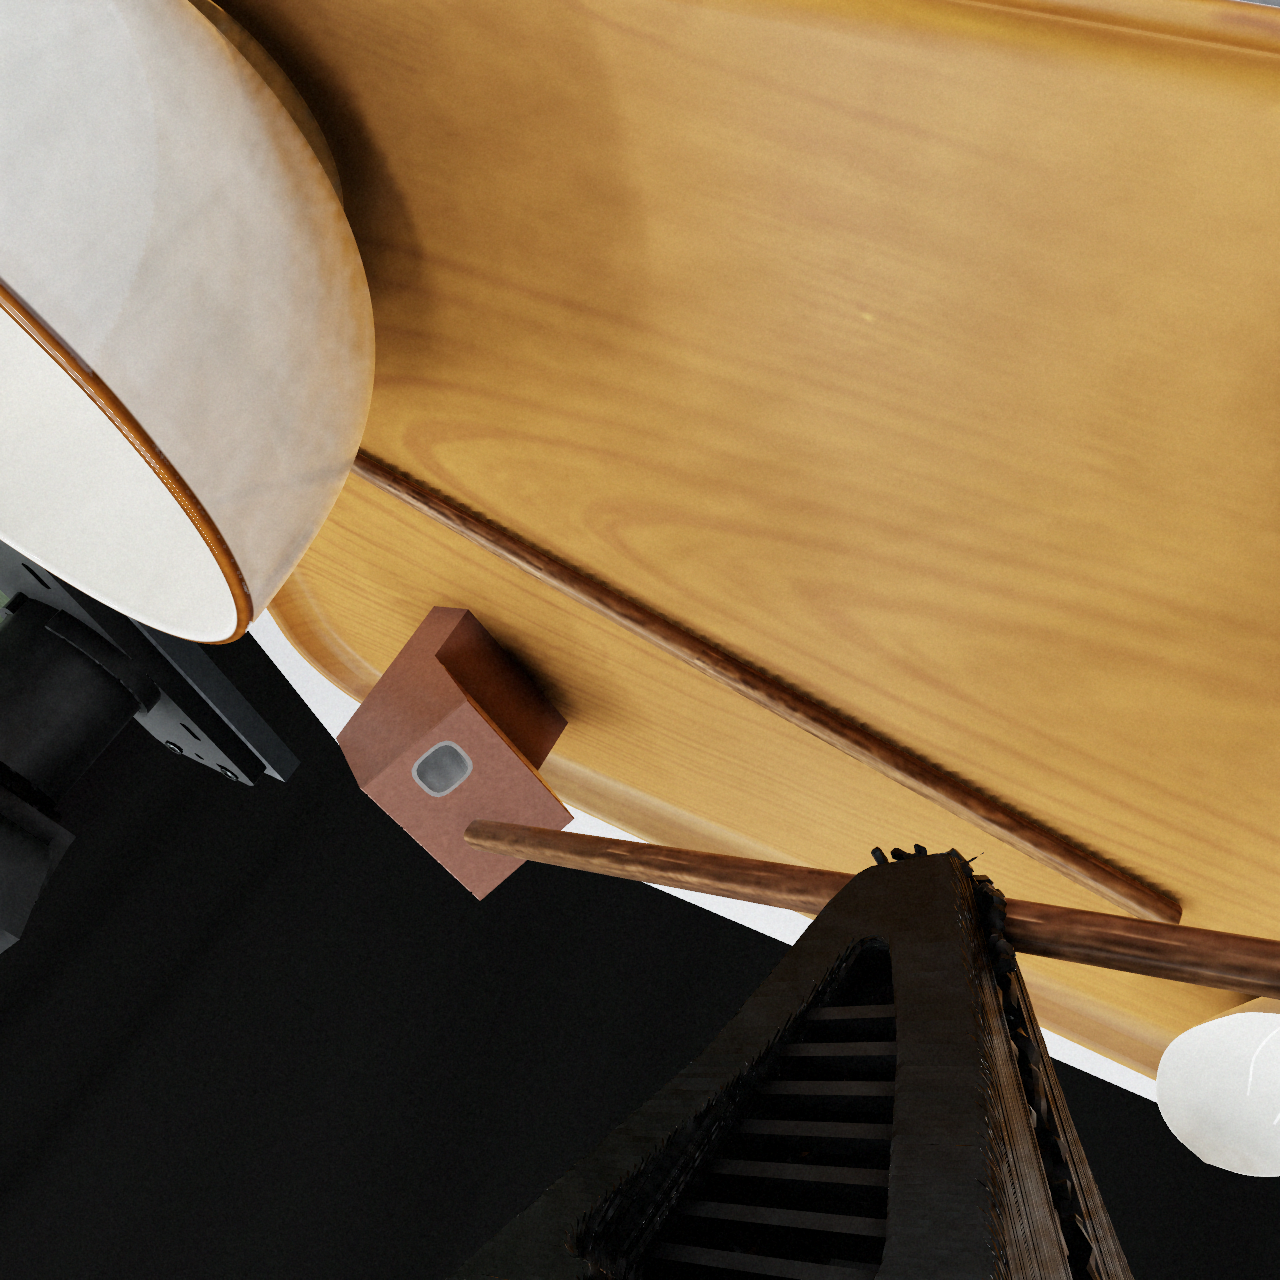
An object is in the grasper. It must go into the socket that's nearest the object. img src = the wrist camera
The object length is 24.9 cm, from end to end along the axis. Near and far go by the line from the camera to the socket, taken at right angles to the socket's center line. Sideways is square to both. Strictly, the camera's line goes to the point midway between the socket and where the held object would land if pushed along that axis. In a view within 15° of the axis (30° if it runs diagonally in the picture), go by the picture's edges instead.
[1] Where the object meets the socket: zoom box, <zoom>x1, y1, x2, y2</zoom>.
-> <zoom>300, 680, 610, 990</zoom>
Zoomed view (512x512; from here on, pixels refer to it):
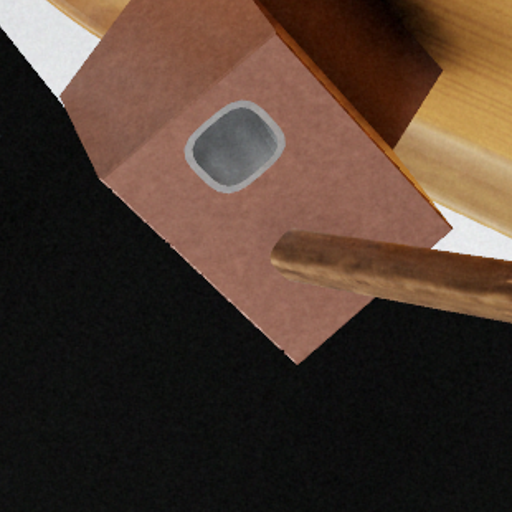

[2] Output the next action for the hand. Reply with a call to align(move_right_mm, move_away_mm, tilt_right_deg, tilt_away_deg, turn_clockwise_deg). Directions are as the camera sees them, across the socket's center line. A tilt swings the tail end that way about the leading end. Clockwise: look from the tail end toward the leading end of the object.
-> align(1.4, 1.7, -21, 17, 0)

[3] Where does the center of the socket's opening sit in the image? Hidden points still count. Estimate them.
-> [235, 147]

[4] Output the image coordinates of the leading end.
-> [290, 254]

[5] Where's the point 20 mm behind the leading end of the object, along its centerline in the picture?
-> [367, 267]

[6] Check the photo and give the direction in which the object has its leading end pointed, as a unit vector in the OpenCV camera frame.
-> [-0.59, 0.06, 0.80]

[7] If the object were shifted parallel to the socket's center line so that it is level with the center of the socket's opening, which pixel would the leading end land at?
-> [222, 144]
